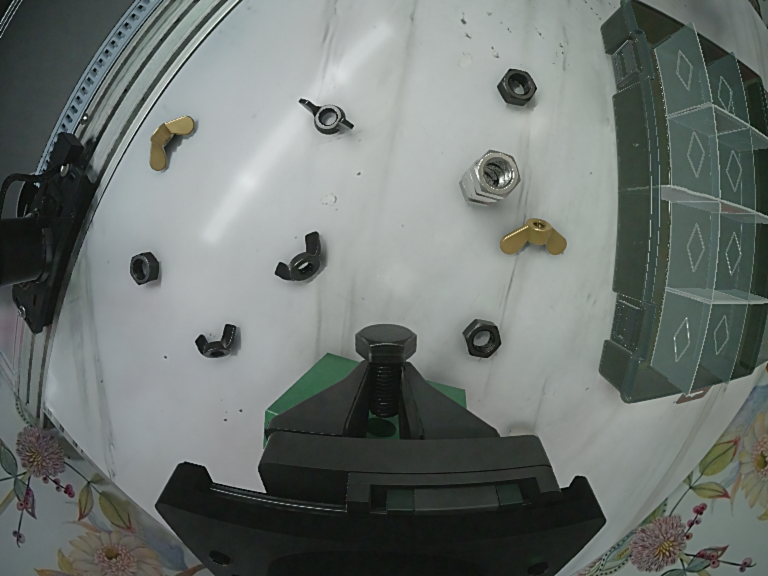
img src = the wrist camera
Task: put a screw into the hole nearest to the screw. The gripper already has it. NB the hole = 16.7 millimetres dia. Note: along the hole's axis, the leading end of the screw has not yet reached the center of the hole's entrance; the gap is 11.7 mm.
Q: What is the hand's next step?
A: Swing the screw's back end 11 deg to the right and 4 deg further from the camera, pivoting on its leading end. Move the screw 0.2 cm further from the camera. Then push it straight in.
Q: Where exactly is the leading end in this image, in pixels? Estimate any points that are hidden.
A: (385, 410)
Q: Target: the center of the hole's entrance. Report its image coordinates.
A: (380, 427)
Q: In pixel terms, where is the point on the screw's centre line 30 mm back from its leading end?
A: (386, 353)
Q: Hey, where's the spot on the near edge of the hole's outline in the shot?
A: (377, 436)
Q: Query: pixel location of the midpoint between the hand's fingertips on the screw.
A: (385, 374)
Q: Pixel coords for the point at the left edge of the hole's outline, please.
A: (363, 422)
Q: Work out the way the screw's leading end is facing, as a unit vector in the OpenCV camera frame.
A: [-0.01, 0.97, 0.23]
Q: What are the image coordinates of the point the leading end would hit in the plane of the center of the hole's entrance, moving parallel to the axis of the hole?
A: (380, 429)
